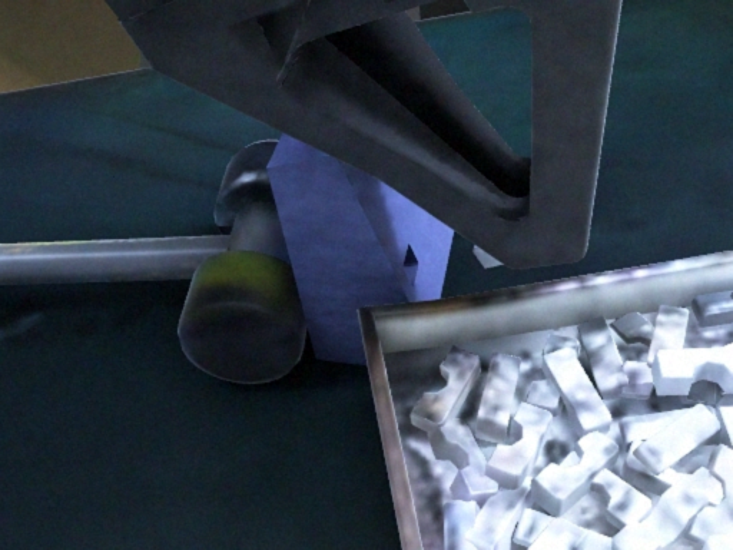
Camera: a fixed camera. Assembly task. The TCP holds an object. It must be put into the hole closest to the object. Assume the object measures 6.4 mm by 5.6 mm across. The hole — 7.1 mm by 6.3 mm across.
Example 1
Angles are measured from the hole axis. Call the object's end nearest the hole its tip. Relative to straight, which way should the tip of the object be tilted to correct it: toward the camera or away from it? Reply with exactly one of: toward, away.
toward
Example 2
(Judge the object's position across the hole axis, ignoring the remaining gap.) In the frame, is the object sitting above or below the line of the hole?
Above
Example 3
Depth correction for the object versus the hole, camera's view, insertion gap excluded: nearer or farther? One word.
farther
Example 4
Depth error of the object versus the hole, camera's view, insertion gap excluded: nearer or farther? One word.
nearer
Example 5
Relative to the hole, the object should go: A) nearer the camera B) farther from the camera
B
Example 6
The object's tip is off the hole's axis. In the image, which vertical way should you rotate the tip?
Up
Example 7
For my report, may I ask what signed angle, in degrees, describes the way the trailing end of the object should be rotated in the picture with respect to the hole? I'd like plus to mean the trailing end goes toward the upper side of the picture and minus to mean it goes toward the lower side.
-6°
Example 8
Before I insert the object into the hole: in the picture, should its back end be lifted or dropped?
Dropped
